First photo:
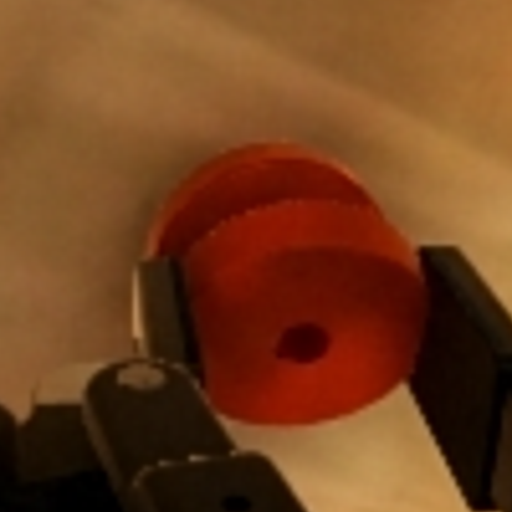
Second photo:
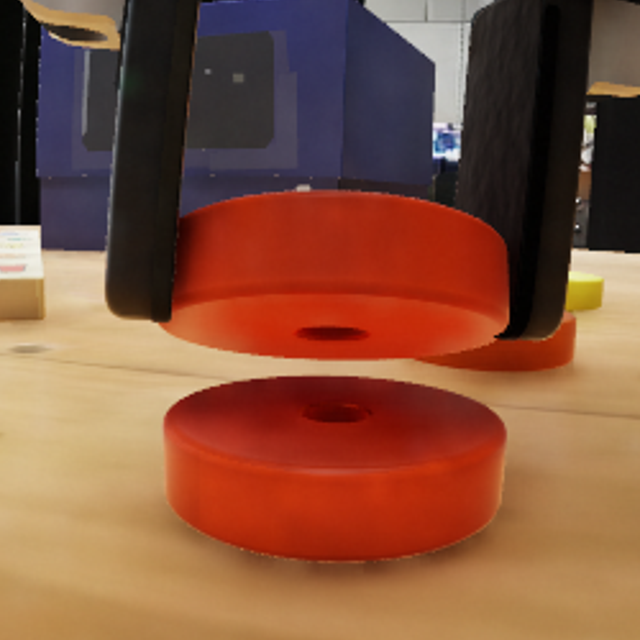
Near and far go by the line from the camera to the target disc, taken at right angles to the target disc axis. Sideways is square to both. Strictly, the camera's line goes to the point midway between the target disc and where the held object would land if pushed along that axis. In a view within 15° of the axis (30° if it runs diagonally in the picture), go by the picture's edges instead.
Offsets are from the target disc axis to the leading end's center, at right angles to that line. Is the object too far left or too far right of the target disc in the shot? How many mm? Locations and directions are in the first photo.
Right, 1.0 mm
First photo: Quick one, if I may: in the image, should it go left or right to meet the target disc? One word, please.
left
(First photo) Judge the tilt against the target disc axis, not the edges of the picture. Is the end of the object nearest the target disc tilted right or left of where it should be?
right
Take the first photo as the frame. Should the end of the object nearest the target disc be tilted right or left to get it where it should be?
left
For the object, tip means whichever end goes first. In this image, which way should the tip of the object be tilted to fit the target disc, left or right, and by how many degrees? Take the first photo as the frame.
Left, 13 degrees
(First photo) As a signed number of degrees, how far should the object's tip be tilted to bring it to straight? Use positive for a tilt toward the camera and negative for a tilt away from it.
-17°
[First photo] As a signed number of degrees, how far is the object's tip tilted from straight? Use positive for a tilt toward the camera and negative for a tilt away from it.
+17°
